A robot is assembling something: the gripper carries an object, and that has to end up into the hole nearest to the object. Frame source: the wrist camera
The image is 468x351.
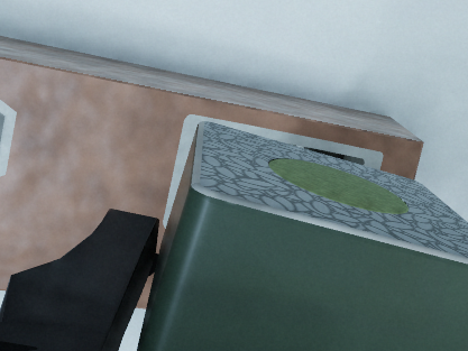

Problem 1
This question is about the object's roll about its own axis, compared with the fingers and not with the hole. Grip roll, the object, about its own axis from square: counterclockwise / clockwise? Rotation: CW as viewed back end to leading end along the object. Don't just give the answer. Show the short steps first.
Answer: Across its leading end, its midline runs from [180, 180] to [401, 237]
Square in the fingers, that would run from [179, 185] to [402, 233]
So it's rolled about 2° clockwise
Answer: clockwise

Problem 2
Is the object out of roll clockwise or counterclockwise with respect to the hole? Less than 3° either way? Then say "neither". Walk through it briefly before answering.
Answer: Across its leading end, its midline runs from [180, 180] to [401, 237]
Matched to the hole, that would run from [178, 190] to [403, 228]
So it's rolled about 5° clockwise
Answer: clockwise

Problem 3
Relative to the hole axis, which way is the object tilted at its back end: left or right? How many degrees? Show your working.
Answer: Leading end at [295, 210]
30 mm back along its center line: [323, 301]
If it were straight, that would be at [321, 298]
The difference has a component of 1.0 px right
At about 9.07 px/mm, that's 1.0 / 9.07 = 0.1 mm
Its back end leans asin(0.1 / 30) = 0° that way
Answer: 0°

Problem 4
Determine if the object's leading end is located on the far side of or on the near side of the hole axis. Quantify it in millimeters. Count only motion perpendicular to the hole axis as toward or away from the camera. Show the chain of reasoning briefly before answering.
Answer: Leading end at [295, 210], hole at [275, 190]
Gap along the axis ≈ 47.1 mm
Pushed straight in, it lands at [275, 143]
Its miss has a component of 45.2 px to the near side
Scale that way ≈ 4.18 px/mm
Offset = 45.2 / 4.18 = 10.8 mm
Answer: near side, 10.8 mm
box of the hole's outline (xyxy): [181, 126, 365, 249]
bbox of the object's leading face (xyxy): [161, 117, 421, 294]
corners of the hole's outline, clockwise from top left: [202, 126], [365, 158], [343, 249], [181, 223]
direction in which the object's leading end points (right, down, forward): [-0.18, -0.16, 0.97]
